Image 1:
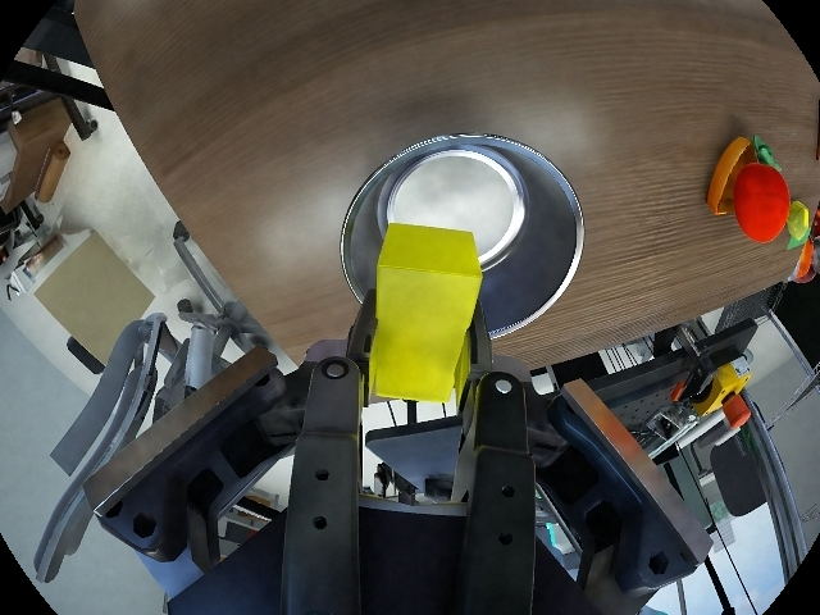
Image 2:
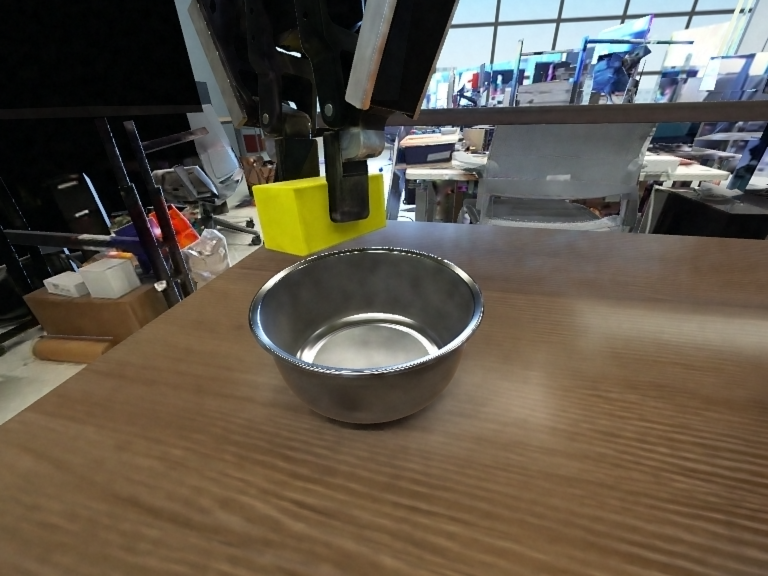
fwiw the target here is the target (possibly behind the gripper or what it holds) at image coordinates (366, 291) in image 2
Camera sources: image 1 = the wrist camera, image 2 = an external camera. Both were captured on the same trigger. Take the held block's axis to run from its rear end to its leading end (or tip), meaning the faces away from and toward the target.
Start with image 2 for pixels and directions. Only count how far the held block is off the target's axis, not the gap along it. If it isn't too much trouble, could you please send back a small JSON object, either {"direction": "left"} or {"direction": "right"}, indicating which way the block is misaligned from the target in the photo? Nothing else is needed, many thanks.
{"direction": "left"}
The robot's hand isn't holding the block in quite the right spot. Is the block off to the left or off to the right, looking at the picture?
It's off to the left.
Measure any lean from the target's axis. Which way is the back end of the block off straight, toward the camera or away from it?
Away from the camera, by 7.1°.
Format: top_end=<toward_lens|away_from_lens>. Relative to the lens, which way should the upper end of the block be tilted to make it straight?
top_end=toward_lens
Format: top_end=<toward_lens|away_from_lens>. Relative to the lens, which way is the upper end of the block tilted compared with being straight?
top_end=away_from_lens
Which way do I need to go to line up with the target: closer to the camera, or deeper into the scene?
Closer to the camera.
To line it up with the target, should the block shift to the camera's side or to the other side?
the camera's side
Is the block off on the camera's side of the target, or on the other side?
the other side
